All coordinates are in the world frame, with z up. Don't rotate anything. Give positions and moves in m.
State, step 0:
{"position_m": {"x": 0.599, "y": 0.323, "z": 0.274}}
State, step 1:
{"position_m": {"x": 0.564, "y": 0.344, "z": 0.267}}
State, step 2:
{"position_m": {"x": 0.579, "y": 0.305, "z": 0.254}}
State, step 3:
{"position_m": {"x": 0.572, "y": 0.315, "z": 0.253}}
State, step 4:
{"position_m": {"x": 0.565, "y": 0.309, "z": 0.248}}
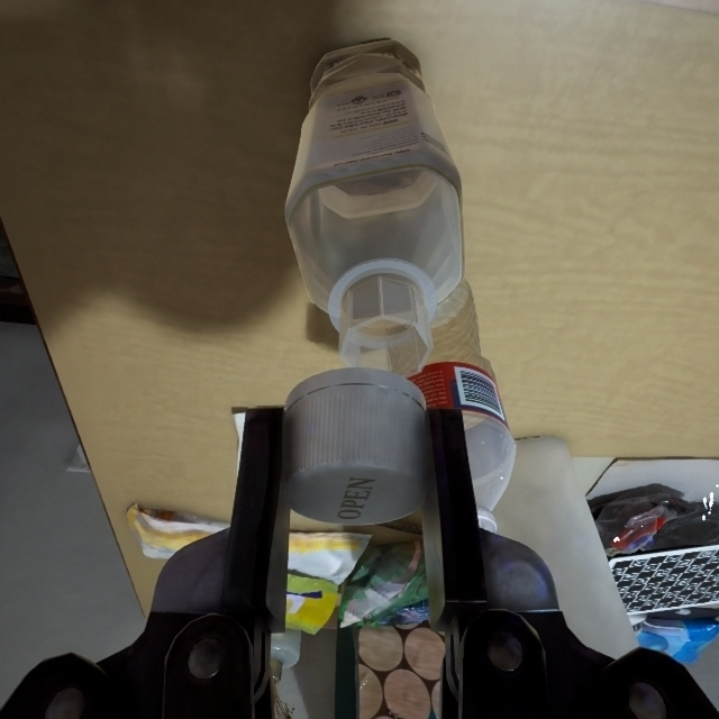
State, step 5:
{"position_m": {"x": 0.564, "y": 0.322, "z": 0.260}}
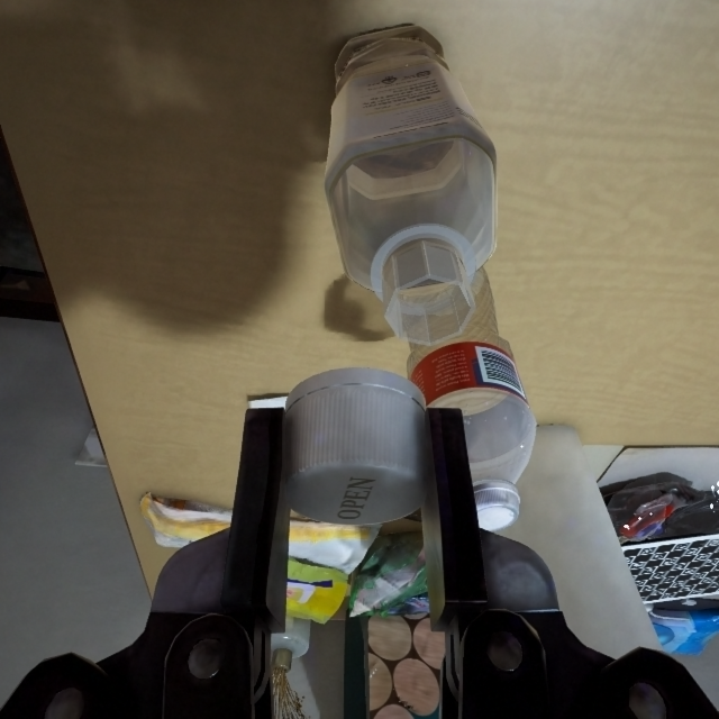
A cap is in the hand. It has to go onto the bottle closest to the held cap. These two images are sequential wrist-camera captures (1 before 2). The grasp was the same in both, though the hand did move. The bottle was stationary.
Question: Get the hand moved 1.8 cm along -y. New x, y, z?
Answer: {"x": 0.564, "y": 0.304, "z": 0.260}
